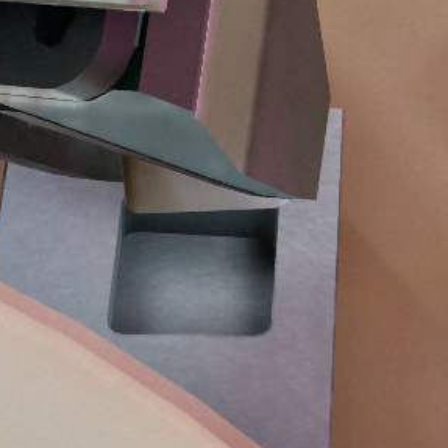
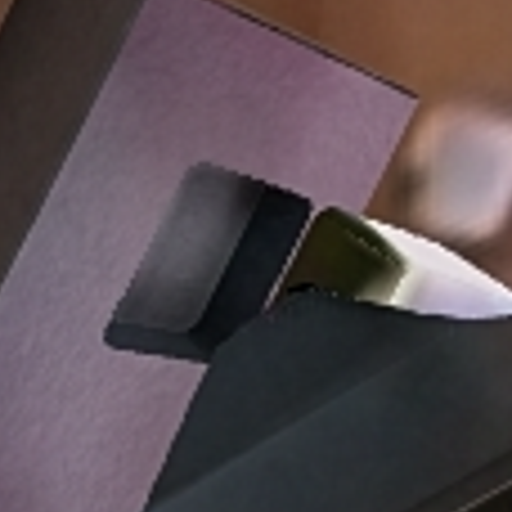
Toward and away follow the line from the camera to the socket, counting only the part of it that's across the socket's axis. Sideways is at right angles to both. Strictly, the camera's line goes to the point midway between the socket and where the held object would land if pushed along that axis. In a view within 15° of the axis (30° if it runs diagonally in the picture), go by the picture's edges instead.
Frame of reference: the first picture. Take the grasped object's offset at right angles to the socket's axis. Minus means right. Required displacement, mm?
1.5 mm
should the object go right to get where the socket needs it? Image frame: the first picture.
no
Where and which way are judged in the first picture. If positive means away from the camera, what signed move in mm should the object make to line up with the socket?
-3.6 mm
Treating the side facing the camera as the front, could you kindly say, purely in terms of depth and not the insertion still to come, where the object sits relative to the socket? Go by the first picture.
Behind it
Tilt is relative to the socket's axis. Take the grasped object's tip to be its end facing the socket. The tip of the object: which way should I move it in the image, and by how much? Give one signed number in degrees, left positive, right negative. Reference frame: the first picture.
4°
